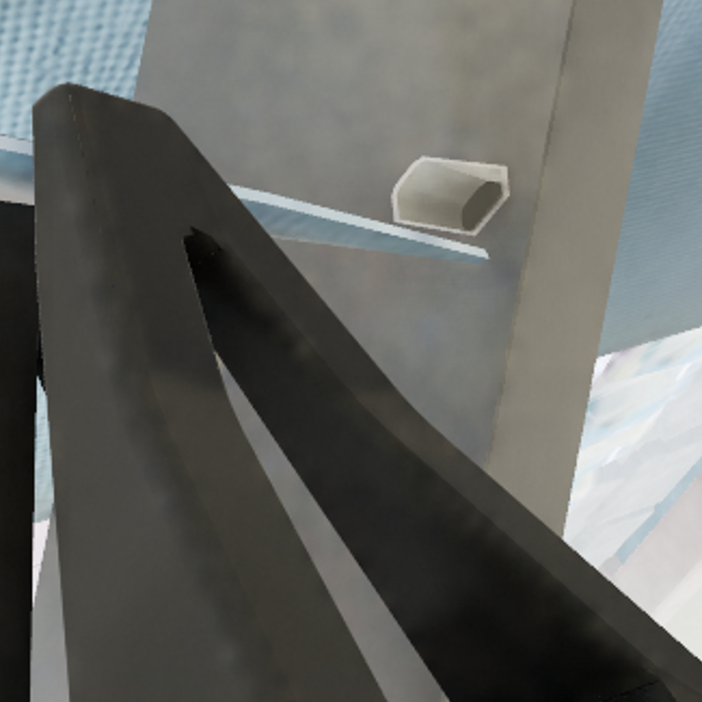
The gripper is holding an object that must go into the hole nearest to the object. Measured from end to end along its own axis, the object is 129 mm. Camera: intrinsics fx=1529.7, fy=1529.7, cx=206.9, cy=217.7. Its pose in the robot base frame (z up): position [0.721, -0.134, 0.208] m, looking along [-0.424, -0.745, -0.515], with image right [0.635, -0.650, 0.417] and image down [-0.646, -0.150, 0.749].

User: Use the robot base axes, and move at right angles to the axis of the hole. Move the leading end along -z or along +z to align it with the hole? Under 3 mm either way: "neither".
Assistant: -z
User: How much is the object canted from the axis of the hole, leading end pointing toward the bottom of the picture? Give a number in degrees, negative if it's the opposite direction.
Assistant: -1
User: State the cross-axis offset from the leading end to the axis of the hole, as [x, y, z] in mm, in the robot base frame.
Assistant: [1.3, 0.0, -9.4]
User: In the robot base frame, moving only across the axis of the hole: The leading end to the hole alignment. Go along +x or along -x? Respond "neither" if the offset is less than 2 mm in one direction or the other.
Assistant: neither
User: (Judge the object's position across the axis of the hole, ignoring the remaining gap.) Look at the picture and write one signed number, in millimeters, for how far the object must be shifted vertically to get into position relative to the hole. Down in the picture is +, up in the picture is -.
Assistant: -6.6 mm
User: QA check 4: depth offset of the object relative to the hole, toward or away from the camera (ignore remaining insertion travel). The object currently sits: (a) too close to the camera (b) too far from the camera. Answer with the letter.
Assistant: a
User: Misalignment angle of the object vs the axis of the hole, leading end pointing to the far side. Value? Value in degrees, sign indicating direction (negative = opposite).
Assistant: +6
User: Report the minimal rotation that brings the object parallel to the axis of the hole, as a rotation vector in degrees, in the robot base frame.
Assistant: [-5, 0, 2]
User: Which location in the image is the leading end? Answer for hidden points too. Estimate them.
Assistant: x=455, y=252
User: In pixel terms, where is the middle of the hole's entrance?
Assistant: x=448, y=195
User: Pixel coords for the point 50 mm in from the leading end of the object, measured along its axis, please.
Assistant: x=220, y=207
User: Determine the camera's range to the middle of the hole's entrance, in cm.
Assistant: 19.8 cm
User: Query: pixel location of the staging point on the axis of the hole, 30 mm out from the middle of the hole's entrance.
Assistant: x=307, y=153
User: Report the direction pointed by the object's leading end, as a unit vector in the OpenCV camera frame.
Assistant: [0.58, 0.11, 0.80]
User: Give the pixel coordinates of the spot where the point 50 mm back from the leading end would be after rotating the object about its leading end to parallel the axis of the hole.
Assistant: x=186, y=184
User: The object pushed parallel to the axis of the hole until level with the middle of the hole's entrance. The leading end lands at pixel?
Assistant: x=479, y=258
